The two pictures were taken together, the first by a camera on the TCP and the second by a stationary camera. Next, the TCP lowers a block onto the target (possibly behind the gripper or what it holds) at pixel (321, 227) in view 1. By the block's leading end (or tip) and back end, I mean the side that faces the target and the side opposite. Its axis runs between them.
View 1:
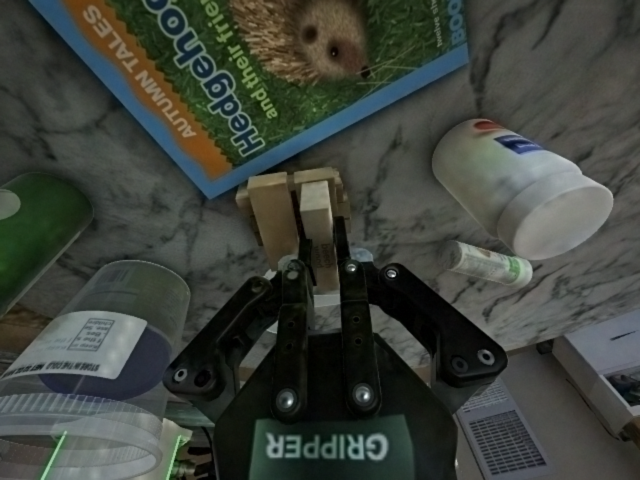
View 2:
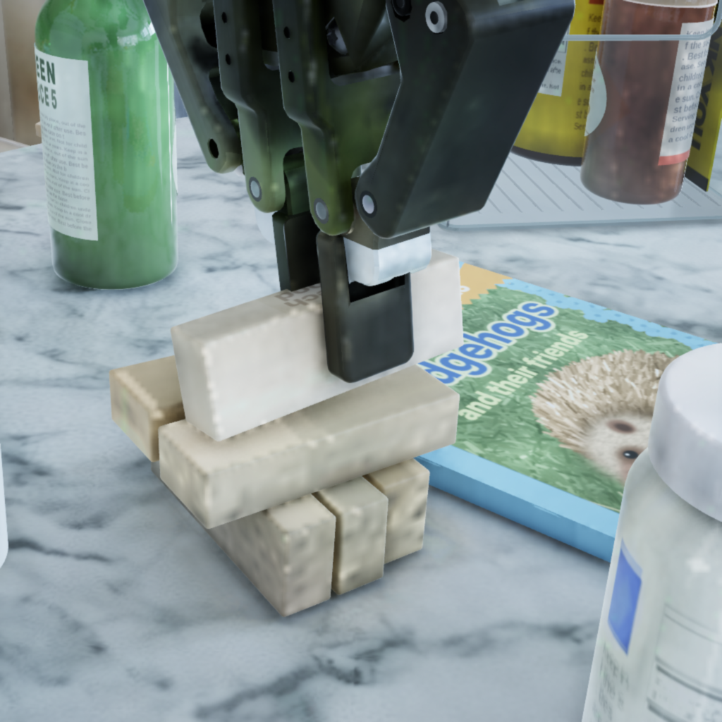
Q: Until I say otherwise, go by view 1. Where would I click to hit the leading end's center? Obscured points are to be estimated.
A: x=322, y=228
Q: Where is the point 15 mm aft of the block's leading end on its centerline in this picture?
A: x=322, y=244
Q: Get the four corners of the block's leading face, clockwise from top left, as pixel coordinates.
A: x=301, y=183, x=327, y=180, x=338, y=263, x=318, y=264
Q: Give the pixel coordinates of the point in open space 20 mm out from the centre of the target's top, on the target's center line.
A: x=324, y=246
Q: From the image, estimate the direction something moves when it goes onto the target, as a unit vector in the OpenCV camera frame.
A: [-0.10, -0.64, 0.77]
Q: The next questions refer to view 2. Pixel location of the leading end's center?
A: x=331, y=382
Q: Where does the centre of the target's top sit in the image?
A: x=314, y=409
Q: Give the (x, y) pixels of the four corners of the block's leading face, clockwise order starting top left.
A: x=185, y=421, x=428, y=329, x=464, y=346, x=216, y=443
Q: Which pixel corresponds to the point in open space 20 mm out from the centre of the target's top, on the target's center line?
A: x=317, y=338
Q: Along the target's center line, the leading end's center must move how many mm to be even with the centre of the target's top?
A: 6.7 mm
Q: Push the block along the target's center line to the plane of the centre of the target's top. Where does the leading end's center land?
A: x=330, y=405
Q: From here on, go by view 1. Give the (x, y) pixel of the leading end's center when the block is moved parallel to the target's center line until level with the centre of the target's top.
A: x=321, y=222
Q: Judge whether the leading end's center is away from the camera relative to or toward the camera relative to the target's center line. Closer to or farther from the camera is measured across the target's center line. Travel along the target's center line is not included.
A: Toward
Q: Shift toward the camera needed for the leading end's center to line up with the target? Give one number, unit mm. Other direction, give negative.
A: -4.4
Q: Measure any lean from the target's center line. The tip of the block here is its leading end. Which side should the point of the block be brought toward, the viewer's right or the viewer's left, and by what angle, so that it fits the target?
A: The viewer's left, 7°
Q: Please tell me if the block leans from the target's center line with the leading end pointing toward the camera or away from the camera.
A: Toward
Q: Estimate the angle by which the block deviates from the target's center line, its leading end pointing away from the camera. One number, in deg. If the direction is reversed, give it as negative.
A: -4
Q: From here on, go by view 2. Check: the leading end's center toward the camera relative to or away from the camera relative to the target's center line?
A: Away
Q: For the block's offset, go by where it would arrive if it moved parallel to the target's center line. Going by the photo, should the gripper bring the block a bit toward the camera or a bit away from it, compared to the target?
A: A bit toward the camera, 2.2 mm.
